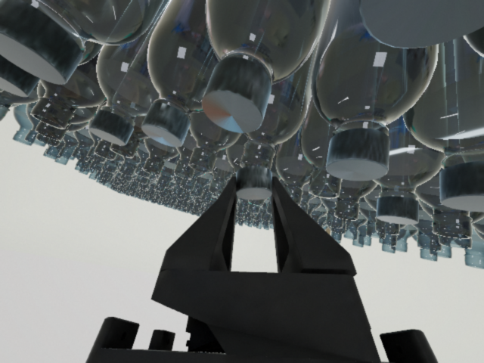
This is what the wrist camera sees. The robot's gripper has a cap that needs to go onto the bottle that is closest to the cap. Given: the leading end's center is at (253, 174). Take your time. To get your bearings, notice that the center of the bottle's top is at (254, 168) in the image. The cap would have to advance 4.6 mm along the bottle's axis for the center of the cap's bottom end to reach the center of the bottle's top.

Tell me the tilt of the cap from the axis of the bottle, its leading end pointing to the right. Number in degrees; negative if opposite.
-14
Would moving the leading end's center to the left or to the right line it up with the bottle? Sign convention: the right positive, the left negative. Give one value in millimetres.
-1
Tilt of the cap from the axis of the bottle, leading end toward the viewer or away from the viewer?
Away
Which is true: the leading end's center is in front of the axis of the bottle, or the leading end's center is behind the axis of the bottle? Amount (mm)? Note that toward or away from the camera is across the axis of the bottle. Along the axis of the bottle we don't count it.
Unclear from this view: probably between 5 mm in front and 5 mm behind. I'd look again from closer, or from another side.
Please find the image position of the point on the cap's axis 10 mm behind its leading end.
(253, 185)
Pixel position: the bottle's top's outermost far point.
(253, 173)
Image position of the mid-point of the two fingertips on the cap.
(253, 182)
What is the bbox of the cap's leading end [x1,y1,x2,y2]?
[236, 165, 271, 181]
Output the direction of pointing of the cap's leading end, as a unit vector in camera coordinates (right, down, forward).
[0.02, -0.92, 0.40]
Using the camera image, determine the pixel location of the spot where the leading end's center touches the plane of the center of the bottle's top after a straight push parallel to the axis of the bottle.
(255, 168)
